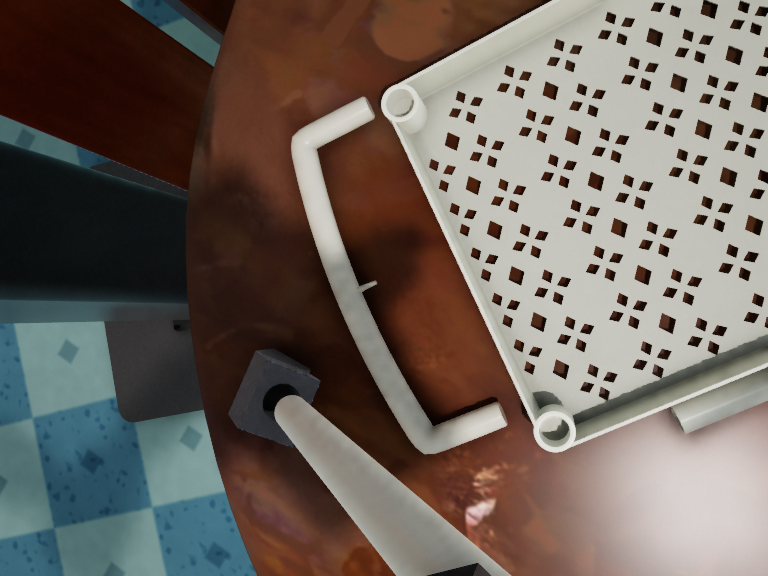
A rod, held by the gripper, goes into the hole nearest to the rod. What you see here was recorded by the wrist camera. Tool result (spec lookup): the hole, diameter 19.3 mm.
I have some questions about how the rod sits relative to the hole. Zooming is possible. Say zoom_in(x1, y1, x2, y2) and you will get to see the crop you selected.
zoom_in(230, 350, 340, 460)
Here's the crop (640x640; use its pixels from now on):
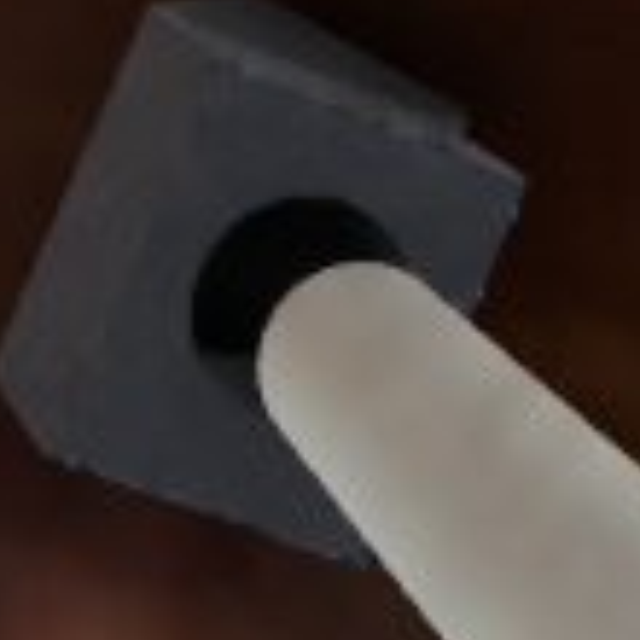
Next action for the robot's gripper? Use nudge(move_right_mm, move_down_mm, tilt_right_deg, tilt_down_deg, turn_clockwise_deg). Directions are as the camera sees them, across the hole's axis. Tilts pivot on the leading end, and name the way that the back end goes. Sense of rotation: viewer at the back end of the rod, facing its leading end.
nudge(2.2, 2.4, 4, 4, 0)
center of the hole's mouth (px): (302, 307)
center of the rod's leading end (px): (358, 361)
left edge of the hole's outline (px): (189, 316)
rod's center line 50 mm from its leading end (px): (476, 485)
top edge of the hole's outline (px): (301, 195)
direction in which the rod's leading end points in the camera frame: [-0.28, 0.00, 0.96]
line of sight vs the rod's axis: 13°
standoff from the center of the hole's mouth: 30.3 mm
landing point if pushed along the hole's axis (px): (276, 282)
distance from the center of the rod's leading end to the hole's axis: 3.3 mm
